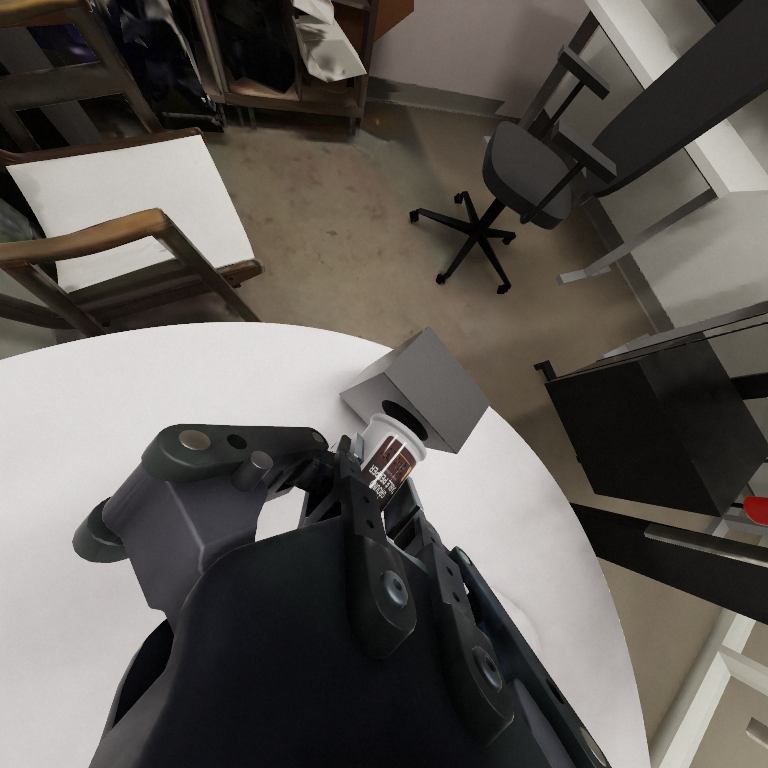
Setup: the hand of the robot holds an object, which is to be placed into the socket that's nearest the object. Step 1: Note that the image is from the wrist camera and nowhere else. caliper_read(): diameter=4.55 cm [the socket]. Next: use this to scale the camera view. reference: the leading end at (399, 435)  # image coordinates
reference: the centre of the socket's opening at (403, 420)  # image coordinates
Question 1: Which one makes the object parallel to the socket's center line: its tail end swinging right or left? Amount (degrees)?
2° left

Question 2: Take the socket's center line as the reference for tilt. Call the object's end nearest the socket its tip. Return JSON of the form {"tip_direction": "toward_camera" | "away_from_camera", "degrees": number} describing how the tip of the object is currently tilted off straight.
{"tip_direction": "away_from_camera", "degrees": 4}

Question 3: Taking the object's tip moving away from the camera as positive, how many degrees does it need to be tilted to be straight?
-4°

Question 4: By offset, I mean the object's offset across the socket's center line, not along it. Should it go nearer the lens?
No

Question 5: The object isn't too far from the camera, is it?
No, it isn't.

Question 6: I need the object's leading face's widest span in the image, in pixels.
67

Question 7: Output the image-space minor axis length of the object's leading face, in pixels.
21

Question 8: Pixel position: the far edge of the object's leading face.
(392, 442)

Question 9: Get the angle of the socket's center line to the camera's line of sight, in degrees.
72

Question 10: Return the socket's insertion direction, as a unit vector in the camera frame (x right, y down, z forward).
[0.64, -0.67, 0.37]

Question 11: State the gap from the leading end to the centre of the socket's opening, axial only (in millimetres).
16.2

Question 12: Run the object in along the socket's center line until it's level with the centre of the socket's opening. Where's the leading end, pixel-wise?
(413, 418)

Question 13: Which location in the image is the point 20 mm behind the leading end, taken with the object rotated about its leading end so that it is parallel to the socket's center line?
(380, 458)
